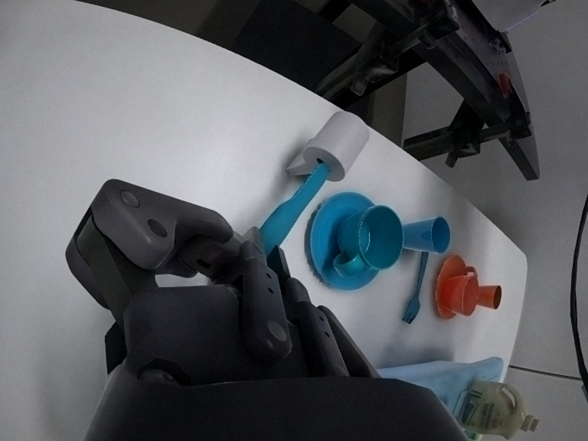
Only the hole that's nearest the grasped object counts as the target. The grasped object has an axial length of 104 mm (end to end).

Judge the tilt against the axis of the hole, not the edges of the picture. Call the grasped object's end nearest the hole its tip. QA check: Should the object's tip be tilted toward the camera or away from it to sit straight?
The tip should be tilted 11° toward the camera.
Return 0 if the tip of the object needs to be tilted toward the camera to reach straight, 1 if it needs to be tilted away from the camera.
0
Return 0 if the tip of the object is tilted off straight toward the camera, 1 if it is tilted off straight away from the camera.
1
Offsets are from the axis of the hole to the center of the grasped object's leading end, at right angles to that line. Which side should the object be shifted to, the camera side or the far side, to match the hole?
The far side, 6 mm.
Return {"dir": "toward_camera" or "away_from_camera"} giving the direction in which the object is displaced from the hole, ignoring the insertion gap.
{"dir": "toward_camera"}
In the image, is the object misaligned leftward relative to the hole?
No
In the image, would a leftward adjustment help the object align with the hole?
Yes
